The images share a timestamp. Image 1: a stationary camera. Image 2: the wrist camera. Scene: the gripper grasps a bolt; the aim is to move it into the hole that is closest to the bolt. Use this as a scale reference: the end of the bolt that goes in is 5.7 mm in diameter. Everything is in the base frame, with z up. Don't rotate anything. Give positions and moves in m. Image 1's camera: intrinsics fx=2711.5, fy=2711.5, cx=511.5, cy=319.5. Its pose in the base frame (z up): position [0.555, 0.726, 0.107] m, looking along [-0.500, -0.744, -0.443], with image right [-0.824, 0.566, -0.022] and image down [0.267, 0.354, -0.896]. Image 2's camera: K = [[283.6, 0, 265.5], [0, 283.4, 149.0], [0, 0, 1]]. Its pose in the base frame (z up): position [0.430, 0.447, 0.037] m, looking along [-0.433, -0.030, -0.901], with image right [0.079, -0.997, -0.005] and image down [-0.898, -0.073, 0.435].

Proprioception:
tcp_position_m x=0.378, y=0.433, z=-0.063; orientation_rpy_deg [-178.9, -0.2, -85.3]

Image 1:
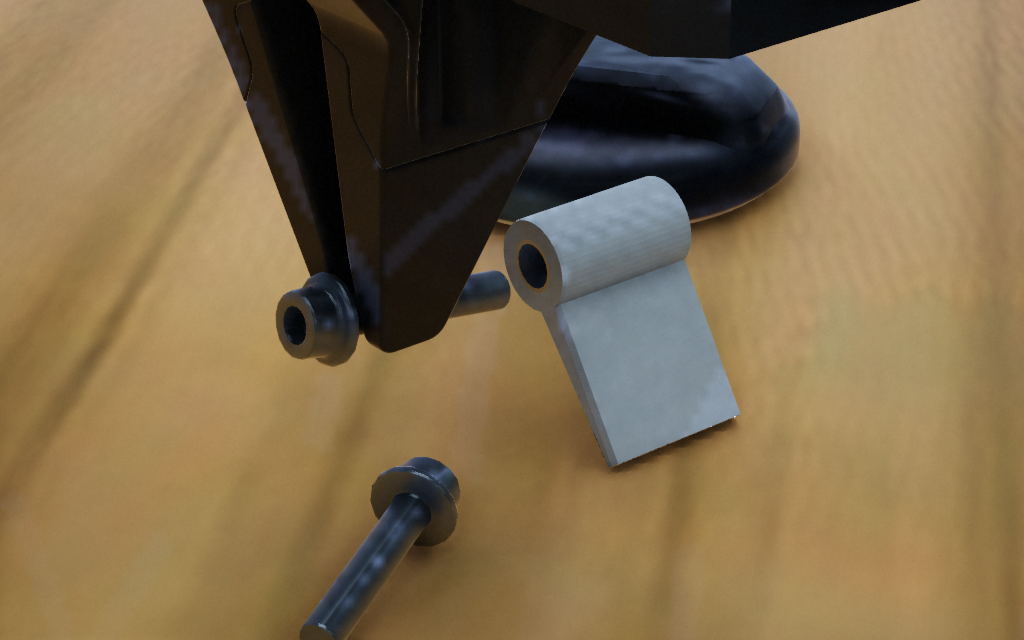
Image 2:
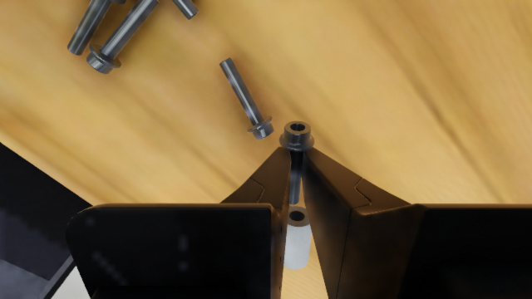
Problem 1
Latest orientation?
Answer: [-178.9, -0.2, -85.3]
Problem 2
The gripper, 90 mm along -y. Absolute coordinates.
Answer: x=0.378, y=0.343, z=-0.063
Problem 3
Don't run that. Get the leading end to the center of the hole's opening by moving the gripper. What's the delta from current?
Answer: x=-0.008, y=-0.003, z=0.000
